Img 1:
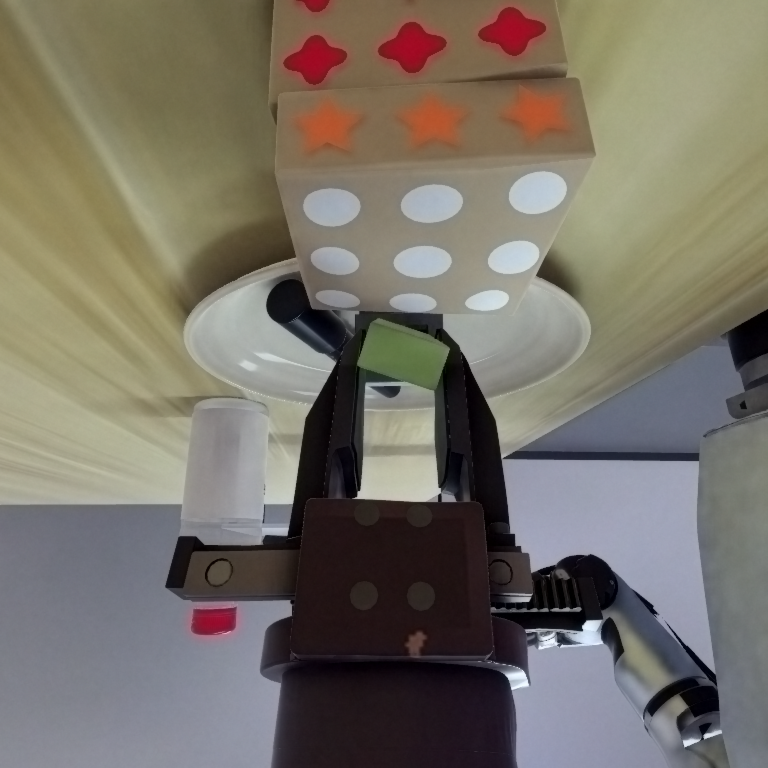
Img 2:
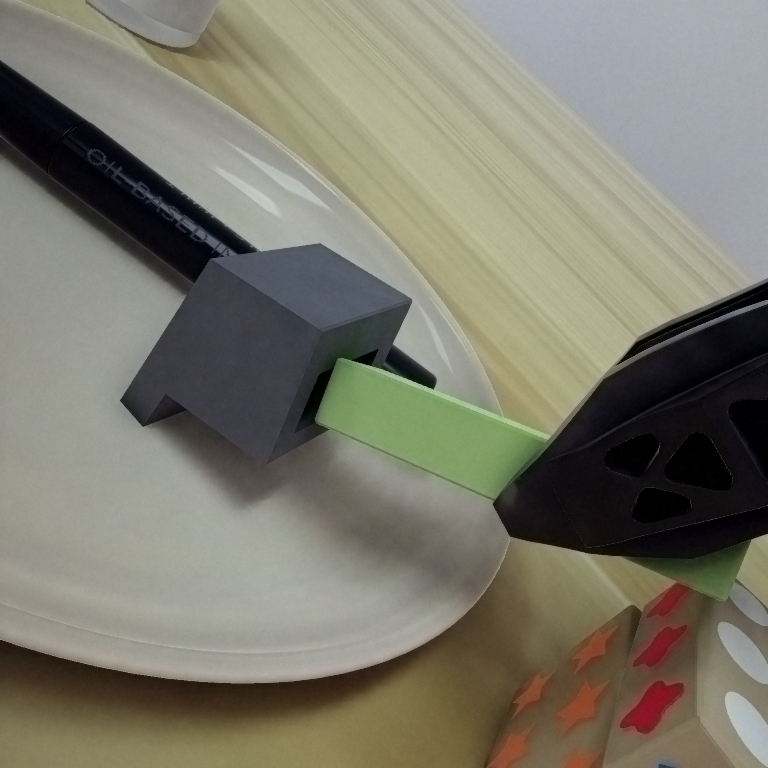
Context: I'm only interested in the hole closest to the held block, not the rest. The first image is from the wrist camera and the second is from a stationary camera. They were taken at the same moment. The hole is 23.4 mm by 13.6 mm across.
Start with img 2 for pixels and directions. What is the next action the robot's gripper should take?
Tilt the held block's rear end 10° down in the image and 6° farther from the camera, pivoting on its leading end. Roll it 19° counterclockwise, as seen from its rear end. Then guide it straight in.
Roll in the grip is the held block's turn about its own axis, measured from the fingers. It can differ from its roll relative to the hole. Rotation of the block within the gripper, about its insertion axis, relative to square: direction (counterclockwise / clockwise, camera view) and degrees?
clockwise, 19°
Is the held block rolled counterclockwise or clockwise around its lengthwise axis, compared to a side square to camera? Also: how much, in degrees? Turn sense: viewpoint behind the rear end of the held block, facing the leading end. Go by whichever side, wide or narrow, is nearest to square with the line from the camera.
5° counterclockwise
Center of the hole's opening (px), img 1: (400,341)
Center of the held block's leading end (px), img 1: (399,341)
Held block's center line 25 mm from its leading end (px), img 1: (400,345)
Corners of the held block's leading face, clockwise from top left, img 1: (377,317), (430,334), (420,364), (368,347)
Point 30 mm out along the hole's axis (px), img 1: (400,328)
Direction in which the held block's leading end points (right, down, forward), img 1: [0.01, -0.14, 0.99]
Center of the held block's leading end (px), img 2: (348,393)
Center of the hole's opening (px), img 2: (338,389)
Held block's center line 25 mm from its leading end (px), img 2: (465,441)
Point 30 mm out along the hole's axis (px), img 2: (467,475)
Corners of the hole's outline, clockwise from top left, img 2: (319,373), (379,348), (354,402), (293,434)
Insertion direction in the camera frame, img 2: [-0.80, -0.53, 0.28]
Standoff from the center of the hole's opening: 2.2 mm
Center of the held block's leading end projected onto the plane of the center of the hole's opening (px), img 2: (340,387)
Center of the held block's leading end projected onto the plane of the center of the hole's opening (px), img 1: (399,341)
